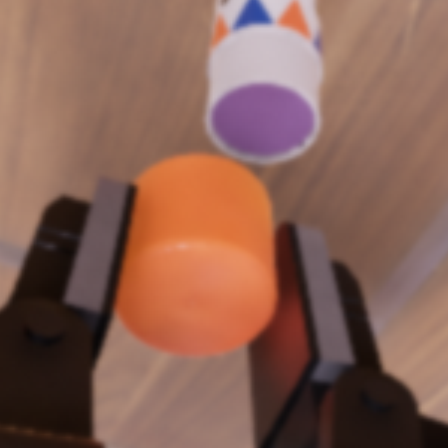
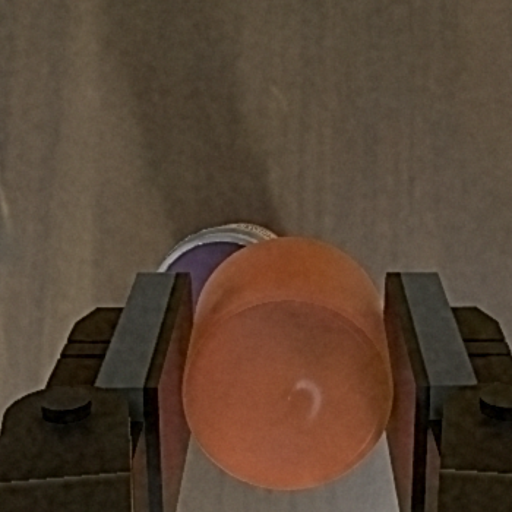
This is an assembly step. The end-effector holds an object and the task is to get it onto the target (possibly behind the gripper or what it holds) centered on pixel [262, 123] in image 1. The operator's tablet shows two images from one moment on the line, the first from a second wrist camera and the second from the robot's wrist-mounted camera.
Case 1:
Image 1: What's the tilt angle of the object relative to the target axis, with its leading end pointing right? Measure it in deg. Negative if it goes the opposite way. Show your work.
Leading end at x=197, y=215
20 mm back along its center line: x=194, y=285
If it were straight, that would be at x=185, y=304
The difference has a component of 8.3 px right
At about 6.06 px/mm, that's 8.3 / 6.06 = 1.4 mm
Its rear end leans asin(1.4 / 20) = 4° that way, so its leading end points left
=> -4
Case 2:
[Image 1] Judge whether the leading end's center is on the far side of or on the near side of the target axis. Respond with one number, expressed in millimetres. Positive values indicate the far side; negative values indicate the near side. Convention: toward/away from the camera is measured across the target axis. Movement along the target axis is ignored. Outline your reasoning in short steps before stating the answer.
Leading end at x=197, y=215, target at x=262, y=123
Gap along the axis ≈ 29.5 mm
Pushed straight on, it lands at x=211, y=109
Its miss has a component of 10.0 px to the near side
Scale that way ≈ 3.4 px/mm
Offset = 10.0 / 3.4 = 2.9 mm
=> -2.9
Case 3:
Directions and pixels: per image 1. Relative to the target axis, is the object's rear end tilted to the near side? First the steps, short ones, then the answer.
Leading end at x=197, y=215
20 mm back along its center line: x=194, y=285
If it were straight, that would be at x=185, y=304
The difference has a component of 16.1 px to the near side
At about 3.25 px/mm, that's 16.1 / 3.25 = 5.0 mm
Its rear end leans asin(5.0 / 20) = 14° that way, so its leading end points to the far side
=> yes
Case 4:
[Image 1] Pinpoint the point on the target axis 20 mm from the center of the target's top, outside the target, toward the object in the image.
x=258, y=193
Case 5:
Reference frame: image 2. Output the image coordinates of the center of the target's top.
x=220, y=308
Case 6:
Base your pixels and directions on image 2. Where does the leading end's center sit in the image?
x=289, y=327
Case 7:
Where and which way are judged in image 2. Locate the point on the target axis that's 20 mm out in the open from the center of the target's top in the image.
x=212, y=319
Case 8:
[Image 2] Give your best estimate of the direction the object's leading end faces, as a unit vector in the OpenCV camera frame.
[-0.04, -0.29, 0.96]
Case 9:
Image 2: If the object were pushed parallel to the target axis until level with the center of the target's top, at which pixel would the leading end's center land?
x=289, y=310
